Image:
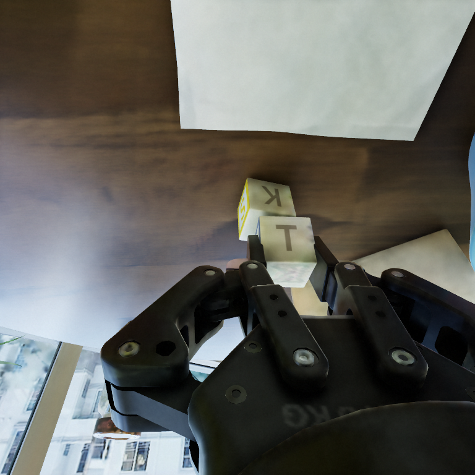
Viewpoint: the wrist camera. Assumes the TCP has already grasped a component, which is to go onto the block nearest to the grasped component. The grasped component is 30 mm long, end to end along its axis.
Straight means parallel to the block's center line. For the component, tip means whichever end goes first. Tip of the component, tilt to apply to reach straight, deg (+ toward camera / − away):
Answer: -6°
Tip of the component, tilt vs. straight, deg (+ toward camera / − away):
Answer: 6°
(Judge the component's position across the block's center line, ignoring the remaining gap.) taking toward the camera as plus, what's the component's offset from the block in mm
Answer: -2 mm
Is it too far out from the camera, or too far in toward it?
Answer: Too far out from the camera, 2 mm.
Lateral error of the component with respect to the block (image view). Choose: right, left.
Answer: Right
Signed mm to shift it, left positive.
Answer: 8 mm
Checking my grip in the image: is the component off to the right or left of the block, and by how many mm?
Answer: Right, 8 mm
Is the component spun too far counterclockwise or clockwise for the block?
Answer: Counterclockwise
